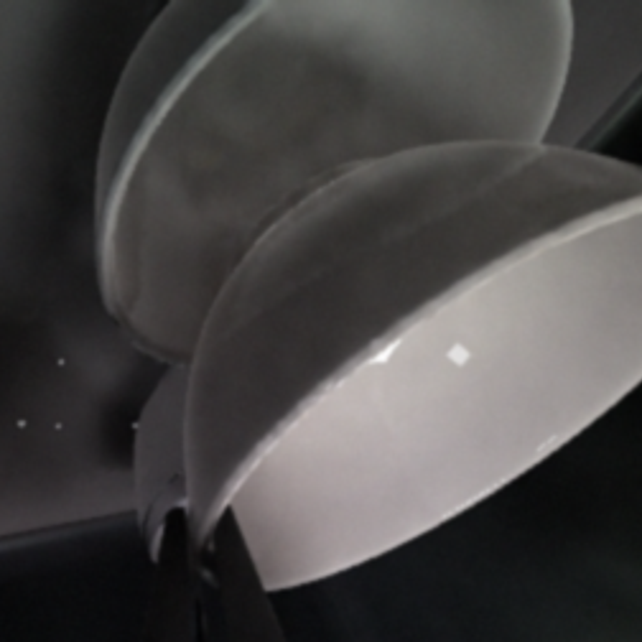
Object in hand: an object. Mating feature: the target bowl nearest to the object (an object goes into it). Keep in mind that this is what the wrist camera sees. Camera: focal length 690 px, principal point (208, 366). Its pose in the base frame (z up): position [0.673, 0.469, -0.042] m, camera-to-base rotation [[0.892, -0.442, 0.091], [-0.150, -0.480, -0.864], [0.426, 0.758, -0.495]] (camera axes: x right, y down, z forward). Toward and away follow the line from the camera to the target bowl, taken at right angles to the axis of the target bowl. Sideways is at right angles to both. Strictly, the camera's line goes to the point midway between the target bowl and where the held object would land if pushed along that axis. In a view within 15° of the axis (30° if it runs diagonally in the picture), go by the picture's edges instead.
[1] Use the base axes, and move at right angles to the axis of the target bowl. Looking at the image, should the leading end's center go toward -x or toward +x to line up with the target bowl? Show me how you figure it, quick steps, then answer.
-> Move to the right ≈ 10.3 mm, along [0.92, 0.39, 0.00]
Move further from the camera ≈ -7.2 mm, along [0.39, -0.92, 0.00]
x: 10.3 × 0.92 + -7.2 × 0.39 = 6.7 mm
Final answer: +x
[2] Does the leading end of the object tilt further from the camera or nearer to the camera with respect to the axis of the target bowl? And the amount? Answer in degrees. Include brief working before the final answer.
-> Leading end at (323, 255)
50 mm back along its center line: (455, 424)
If it were straight, that would be at (453, 428)
The difference has a component of 1.6 px nearer to the camera
At about 1.41 px/mm, that's 1.6 / 1.41 = 1.1 mm
Its rear end leans asin(1.1 / 50) = 1° that way, so its leading end points further from the camera
Final answer: 1 degree further
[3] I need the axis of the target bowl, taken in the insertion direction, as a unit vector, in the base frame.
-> [0.00, 0.00, -1.00]
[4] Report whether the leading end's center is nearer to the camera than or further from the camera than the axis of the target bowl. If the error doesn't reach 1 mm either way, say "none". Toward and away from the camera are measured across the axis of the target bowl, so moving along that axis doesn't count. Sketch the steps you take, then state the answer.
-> Leading end at (323, 255), target bowl at (343, 204)
Gap along the axis ≈ 2.7 mm
Pushed straight in, it lands at (318, 247)
Its miss has a component of 17.6 px further from the camera
Scale that way ≈ 2.44 px/mm
Offset = 17.6 / 2.44 = 7.2 mm
Final answer: Further
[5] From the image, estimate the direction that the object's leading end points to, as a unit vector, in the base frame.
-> [0.00, -0.03, -1.00]
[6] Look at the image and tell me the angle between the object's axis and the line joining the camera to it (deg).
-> 57
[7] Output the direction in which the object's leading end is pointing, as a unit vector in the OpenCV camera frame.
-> [-0.43, -0.74, 0.52]
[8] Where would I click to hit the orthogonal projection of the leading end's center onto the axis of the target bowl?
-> (349, 212)
